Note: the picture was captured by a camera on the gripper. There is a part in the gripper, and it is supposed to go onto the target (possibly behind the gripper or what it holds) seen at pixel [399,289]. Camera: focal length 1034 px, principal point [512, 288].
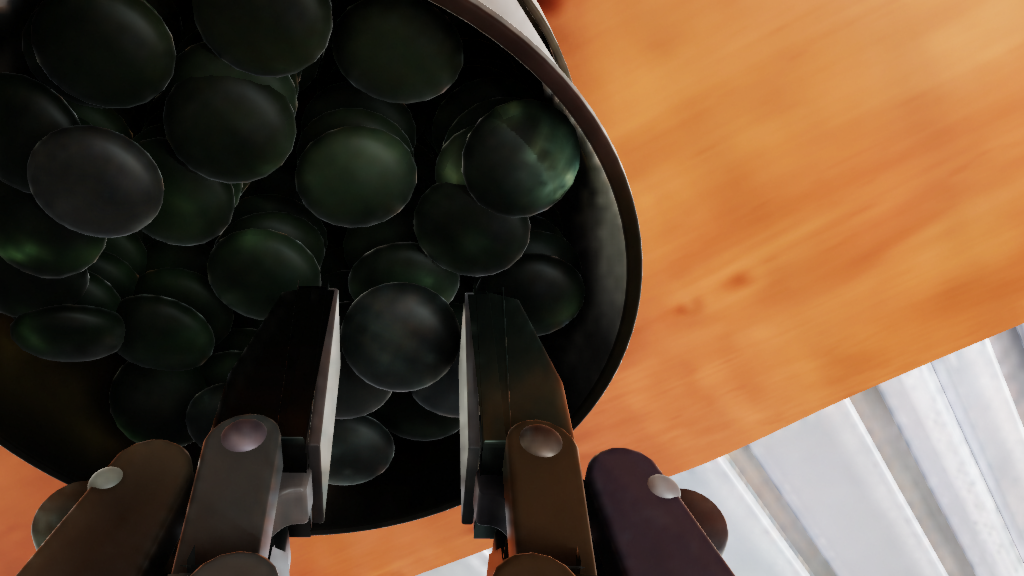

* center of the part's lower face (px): [401, 333]
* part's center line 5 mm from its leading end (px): [400, 345]
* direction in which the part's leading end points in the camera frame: [-0.07, -0.40, 0.91]
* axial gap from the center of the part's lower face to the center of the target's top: 0.0098 m
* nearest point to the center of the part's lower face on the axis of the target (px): [398, 324]
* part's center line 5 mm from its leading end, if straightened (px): [400, 352]
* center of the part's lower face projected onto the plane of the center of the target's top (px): [402, 297]
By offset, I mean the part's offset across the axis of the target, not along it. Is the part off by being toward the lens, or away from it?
Away from the lens, 2.0 mm.
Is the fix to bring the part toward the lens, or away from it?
Toward the lens, 2.0 mm.
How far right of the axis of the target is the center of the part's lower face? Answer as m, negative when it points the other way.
0.0006
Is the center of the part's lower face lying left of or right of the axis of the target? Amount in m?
0.0006 m right
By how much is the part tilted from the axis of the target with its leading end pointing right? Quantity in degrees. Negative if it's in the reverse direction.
1
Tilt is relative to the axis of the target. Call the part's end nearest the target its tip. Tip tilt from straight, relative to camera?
16° away from the camera.
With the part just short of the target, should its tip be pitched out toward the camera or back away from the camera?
Out toward the camera
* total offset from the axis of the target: 0.0021 m
